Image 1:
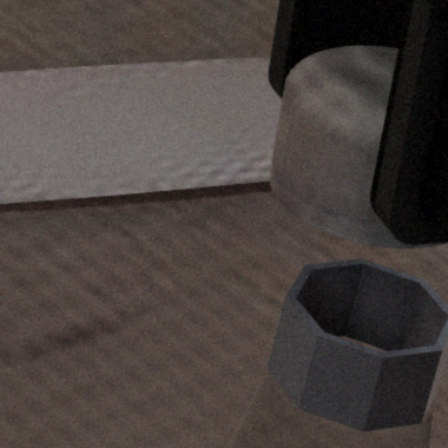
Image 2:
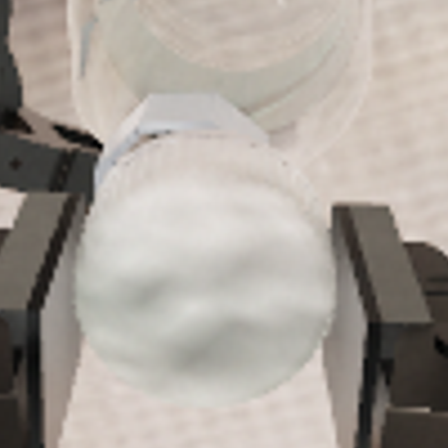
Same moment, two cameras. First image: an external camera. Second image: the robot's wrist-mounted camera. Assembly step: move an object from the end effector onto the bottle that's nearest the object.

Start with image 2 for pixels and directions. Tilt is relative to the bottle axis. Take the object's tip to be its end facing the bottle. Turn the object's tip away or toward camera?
toward
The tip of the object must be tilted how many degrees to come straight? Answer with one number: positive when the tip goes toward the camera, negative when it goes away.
+2.4°
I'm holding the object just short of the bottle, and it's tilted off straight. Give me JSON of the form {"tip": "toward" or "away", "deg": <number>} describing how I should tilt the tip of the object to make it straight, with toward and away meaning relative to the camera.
{"tip": "toward", "deg": 2.4}
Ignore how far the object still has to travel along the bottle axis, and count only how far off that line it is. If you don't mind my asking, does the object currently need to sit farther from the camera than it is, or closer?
farther
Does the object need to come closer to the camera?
No.
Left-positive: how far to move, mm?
4.6 mm
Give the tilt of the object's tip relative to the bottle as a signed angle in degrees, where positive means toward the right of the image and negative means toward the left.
-3.0°
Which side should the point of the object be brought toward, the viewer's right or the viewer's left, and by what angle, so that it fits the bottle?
The viewer's right, 3.0°
